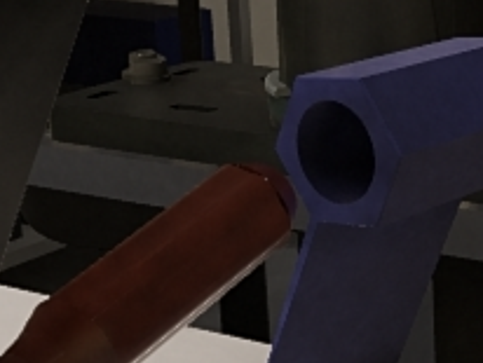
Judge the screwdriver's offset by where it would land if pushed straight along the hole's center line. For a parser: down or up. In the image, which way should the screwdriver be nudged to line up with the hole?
up

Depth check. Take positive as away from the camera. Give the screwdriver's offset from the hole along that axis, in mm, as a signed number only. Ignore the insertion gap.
+4.0

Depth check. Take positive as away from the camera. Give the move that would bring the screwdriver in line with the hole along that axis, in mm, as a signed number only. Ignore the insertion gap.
-4.0

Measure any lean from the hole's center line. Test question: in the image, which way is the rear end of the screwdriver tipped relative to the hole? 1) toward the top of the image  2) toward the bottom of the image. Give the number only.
2
